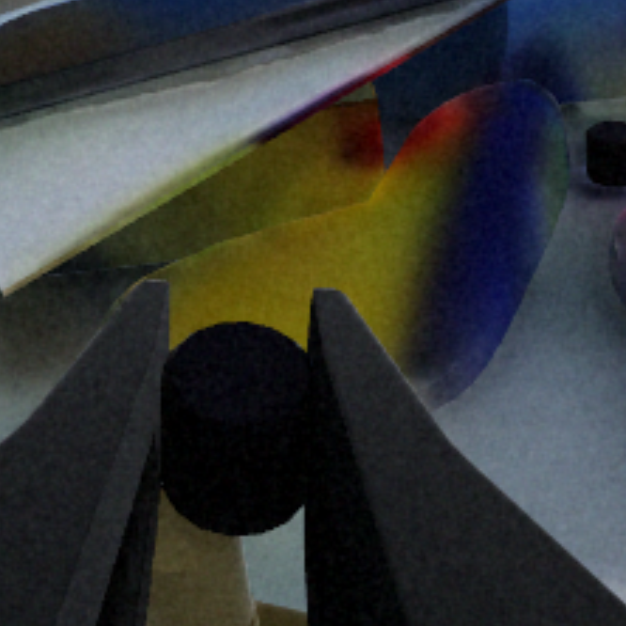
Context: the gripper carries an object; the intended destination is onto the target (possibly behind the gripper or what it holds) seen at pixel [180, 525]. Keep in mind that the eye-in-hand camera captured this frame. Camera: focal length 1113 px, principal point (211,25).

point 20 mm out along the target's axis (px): (148,353)
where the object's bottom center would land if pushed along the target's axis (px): (239,495)
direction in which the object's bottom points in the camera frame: [-0.02, 0.89, 0.45]
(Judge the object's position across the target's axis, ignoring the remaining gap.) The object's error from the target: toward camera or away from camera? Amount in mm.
Away from camera, 2.3 mm.
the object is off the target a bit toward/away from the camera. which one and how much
away, 2.3 mm
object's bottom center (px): (235,475)
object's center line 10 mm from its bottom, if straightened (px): (222,391)
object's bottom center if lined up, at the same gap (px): (176,504)
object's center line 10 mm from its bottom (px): (239,400)
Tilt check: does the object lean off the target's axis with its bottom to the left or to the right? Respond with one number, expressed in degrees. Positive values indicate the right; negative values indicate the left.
-8.3
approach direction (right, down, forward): [0.14, 0.94, 0.32]
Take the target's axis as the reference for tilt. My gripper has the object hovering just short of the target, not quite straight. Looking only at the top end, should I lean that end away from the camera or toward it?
Away from the camera.
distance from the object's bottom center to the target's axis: 6.6 mm
